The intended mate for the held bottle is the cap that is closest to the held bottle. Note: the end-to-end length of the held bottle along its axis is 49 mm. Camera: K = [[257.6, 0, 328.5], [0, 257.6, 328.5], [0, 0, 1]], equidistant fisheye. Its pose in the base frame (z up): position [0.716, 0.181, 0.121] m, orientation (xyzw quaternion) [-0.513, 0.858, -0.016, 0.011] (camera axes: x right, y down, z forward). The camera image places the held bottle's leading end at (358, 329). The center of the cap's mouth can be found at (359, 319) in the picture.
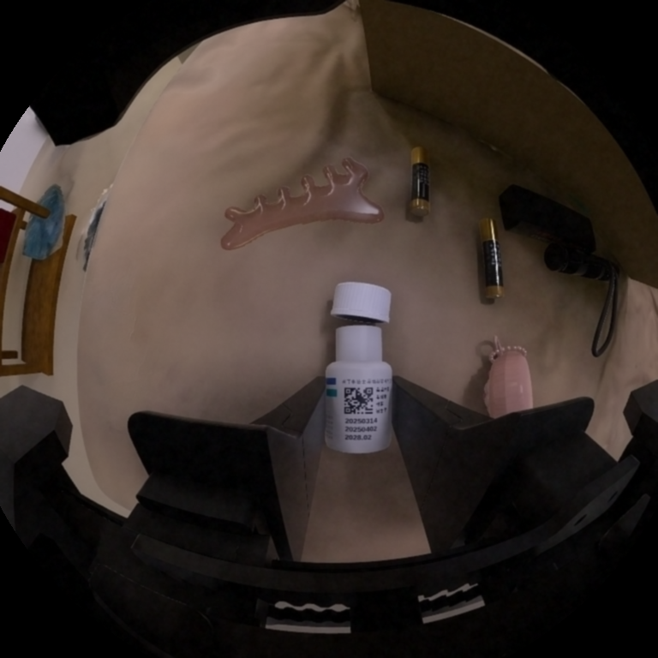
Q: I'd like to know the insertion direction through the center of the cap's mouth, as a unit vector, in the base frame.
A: [0.80, -0.60, 0.00]
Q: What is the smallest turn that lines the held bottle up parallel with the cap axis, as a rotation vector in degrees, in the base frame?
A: [-5, -7, -8]
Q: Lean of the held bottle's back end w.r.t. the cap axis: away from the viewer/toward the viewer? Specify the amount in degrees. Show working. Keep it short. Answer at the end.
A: If it were straight, the held bottle would be seen about 87° from end-on
It's seen about 79° from end-on
Its back end leans 87 - 79 = 8° toward the viewer, so its leading end points away from the viewer
Final answer: toward, 8 degrees
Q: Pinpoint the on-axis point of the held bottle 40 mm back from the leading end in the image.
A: (358, 426)
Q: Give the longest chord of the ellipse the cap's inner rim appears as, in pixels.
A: 50 px
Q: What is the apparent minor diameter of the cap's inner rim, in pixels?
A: 5 px
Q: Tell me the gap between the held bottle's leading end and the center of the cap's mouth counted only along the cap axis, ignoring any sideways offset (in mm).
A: 4.6 mm
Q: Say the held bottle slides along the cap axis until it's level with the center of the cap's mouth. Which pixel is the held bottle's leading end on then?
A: (360, 319)
